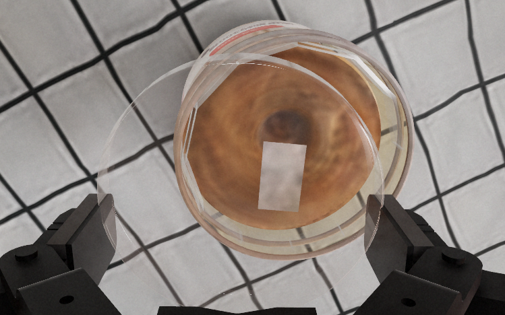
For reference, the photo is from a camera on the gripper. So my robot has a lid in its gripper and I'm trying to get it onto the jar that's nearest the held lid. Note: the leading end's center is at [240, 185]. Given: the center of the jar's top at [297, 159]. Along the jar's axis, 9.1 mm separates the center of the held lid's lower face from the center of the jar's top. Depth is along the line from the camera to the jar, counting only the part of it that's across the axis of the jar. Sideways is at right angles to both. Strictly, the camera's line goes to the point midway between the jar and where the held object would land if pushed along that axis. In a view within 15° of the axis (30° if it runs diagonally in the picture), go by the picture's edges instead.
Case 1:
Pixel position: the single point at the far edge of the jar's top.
[330, 254]

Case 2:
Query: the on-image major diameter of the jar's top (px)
246

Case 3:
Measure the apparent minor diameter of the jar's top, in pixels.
218

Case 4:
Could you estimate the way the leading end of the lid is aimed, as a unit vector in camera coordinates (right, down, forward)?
[0.02, -0.33, 0.94]

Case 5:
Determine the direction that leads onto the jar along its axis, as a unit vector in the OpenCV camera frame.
[-0.09, -0.34, 0.94]

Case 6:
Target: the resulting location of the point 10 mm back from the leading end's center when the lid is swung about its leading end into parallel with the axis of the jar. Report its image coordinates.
[243, 200]

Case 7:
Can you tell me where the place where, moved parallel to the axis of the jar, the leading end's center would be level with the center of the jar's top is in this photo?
[237, 174]

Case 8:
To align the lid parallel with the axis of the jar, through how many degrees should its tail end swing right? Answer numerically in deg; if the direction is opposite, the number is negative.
+6

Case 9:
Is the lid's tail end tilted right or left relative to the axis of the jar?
Left

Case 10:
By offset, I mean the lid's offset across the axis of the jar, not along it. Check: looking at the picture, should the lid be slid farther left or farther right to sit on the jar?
Farther right

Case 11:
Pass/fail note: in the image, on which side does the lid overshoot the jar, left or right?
Left

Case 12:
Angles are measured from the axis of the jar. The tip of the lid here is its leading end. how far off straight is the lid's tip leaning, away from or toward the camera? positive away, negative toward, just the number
+3°

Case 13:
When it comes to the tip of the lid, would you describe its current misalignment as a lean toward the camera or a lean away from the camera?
Away

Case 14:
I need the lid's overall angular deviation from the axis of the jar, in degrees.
6
